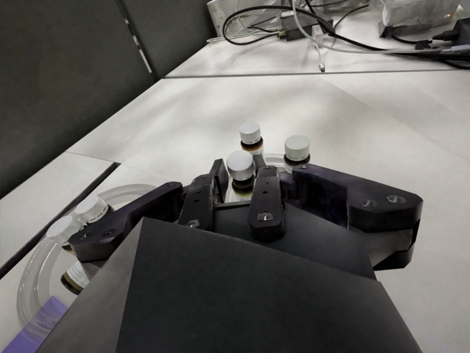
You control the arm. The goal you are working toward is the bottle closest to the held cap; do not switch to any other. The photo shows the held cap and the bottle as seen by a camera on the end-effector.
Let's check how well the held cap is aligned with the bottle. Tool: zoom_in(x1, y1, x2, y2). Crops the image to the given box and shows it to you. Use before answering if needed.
zoom_in(190, 120, 290, 220)
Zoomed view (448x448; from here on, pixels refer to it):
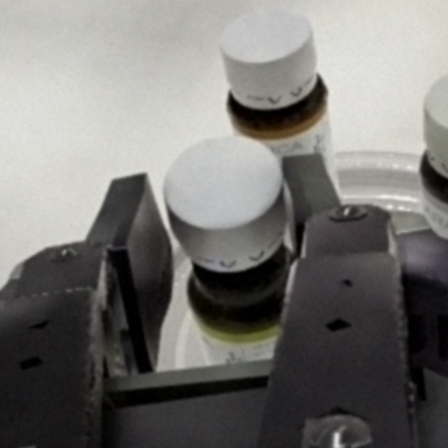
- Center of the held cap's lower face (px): (231, 226)
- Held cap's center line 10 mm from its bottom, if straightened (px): (221, 186)
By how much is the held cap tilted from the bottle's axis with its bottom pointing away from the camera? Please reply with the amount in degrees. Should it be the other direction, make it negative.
+9
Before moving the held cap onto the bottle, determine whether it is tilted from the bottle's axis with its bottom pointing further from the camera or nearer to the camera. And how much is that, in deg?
Further, 9°
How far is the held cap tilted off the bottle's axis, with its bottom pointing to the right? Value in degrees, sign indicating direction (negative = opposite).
-2
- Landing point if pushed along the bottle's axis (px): (237, 250)
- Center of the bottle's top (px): (237, 249)
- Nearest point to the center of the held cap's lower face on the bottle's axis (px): (231, 225)
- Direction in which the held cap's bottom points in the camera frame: [0.15, 0.57, 0.81]
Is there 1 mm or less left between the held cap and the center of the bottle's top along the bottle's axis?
No
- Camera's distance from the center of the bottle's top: 17.7 cm
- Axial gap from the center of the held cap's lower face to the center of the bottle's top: 0.0066 m
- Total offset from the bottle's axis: 0.0002 m
